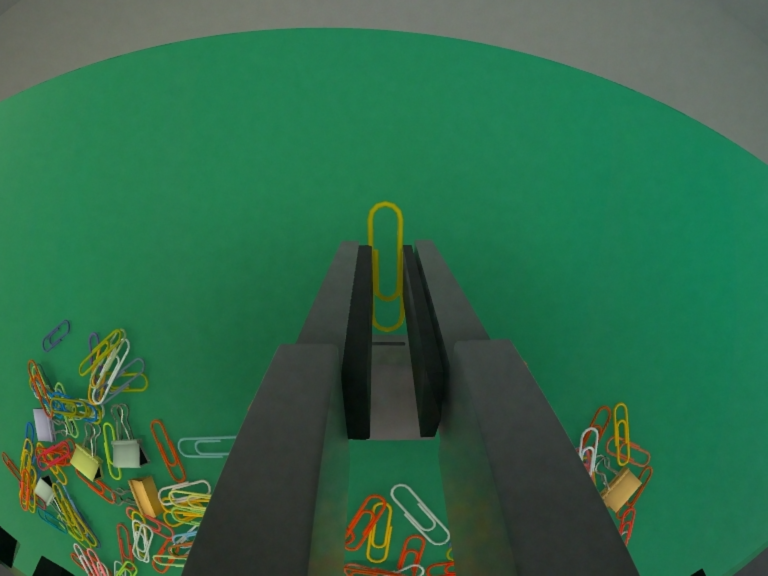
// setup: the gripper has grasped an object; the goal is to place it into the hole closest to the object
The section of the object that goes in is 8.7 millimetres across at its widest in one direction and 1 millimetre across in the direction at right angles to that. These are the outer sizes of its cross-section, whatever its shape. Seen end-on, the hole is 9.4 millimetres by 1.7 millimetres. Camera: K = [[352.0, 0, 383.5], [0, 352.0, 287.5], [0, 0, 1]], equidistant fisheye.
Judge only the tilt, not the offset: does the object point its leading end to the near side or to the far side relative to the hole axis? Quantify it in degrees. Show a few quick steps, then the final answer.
If it were straight, the object would be seen about 59° from end-on
It's seen about 59° from end-on
Its tail end leans 59 - 59 = 0°
Final answer: 0 deg
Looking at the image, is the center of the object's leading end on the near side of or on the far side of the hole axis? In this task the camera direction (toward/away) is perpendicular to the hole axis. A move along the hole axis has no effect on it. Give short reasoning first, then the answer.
Leading end at (387, 331), hole at (388, 343)
Gap along the axis ≈ 5.3 mm
Pushed straight in, it lands at (386, 349)
Its miss has a component of 5.8 px to the near side
Scale that way ≈ 2.07 px/mm
Offset = 5.8 / 2.07 = 2.8 mm
Final answer: near side
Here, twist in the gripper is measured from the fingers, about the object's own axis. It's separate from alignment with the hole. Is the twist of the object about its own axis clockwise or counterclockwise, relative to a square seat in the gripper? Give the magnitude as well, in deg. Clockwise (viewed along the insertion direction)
clockwise, 2 deg
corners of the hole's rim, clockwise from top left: (370, 341), (405, 342), (405, 345), (370, 345)
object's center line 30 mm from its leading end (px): (387, 213)
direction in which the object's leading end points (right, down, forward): [0.00, 0.91, 0.41]
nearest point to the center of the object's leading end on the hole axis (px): (388, 326)
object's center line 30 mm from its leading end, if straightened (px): (389, 213)
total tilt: 1 deg
